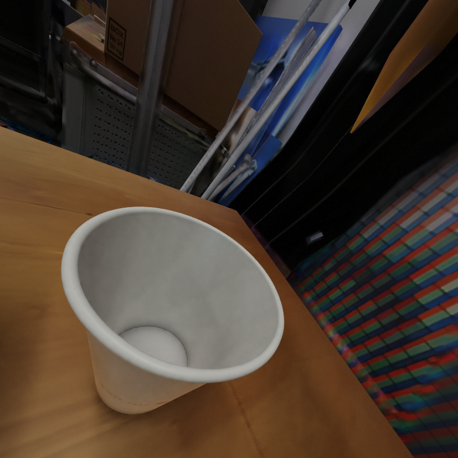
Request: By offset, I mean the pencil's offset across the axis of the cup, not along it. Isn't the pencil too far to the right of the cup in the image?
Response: Yes

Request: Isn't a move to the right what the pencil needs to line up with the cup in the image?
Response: No
